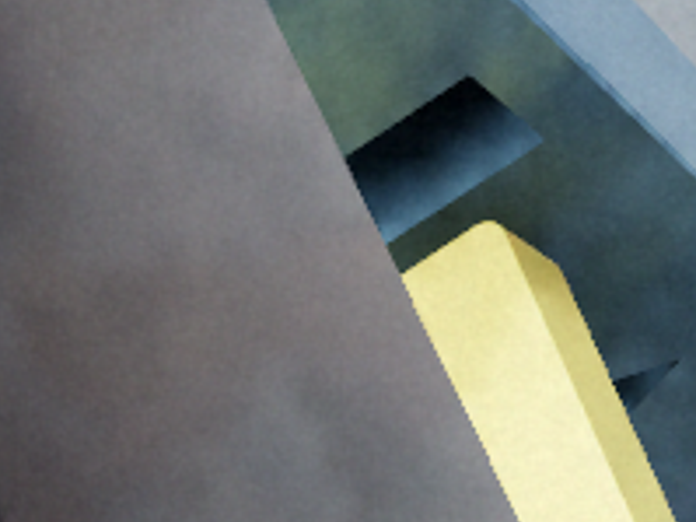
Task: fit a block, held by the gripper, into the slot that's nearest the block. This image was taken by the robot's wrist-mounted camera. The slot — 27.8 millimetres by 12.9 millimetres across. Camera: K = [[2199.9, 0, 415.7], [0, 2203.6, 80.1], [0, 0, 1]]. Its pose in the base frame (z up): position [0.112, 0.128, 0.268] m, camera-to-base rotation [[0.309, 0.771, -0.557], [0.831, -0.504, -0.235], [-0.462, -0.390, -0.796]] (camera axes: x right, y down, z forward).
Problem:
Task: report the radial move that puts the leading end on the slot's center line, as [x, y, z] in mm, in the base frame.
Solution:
[-0.2, 4.3, 12.2]
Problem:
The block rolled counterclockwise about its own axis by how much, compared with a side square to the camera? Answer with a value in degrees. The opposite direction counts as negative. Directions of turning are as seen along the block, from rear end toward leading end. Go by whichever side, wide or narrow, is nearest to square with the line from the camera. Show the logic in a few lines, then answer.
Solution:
Across its leading end, its midline runs from [275, 391] to [524, 232]
Square to the camera, that would run from [253, 373] to [540, 254]
So it's rolled about 21° counterclockwise
So: 21
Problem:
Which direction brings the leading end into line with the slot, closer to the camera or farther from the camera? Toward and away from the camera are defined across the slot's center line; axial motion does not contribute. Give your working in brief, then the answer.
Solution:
Leading end at [397, 313], slot at [356, 208]
Gap along the axis ≈ 2.4 mm
Pushed straight in, it lands at [387, 289]
Its miss has a component of 86.4 px farther from the camera
Scale that way ≈ 6.67 px/mm
Offset = 86.4 / 6.67 = 13.0 mm
So: closer
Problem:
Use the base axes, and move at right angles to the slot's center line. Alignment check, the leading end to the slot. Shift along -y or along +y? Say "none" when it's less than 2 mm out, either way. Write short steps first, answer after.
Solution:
Move right ≈ 0.3 mm, along [-0.04, 0.95, -0.31]
Move farther from the camera ≈ -13.0 mm, along [0.01, -0.31, -0.95]
y: 0.3 × 0.95 + -13.0 × -0.31 = 4.3 mm
So: +y
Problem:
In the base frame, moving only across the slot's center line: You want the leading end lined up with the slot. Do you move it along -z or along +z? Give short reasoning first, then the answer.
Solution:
Move right ≈ 0.3 mm, along [-0.04, 0.95, -0.31]
Move farther from the camera ≈ -13.0 mm, along [0.01, -0.31, -0.95]
z: 0.3 × -0.31 + -13.0 × -0.95 = 12.3 mm
So: +z
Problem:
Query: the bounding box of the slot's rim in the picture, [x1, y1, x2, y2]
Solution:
[162, 74, 545, 329]
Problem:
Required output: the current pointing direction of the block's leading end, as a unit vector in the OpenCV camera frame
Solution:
[-0.34, -0.76, 0.55]
